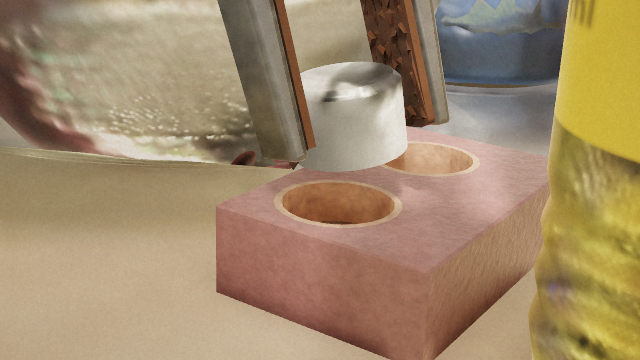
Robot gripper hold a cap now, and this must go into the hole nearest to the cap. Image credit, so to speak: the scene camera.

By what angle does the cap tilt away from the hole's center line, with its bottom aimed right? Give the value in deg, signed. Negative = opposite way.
9

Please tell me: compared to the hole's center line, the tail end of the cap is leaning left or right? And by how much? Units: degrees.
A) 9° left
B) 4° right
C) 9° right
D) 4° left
A

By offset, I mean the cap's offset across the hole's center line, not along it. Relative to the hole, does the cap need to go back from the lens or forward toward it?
Back from the lens, 2.2 mm.

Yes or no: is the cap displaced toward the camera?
Yes

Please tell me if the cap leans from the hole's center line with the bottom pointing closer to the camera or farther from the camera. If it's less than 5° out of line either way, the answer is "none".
none

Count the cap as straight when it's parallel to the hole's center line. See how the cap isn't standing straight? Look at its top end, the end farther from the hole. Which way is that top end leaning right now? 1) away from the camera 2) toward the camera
2

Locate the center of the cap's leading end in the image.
(350, 149)

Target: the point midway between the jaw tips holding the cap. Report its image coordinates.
(353, 137)

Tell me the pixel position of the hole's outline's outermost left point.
(281, 199)

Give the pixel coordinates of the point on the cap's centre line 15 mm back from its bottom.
(343, 94)

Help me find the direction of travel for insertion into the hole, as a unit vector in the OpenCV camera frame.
[-0.04, 0.94, 0.34]

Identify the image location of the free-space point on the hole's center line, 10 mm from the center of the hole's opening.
(339, 167)

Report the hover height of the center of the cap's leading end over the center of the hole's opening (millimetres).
15.8

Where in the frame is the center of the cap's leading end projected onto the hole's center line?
(340, 146)

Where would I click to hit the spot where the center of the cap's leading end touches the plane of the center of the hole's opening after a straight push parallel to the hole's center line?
(347, 205)
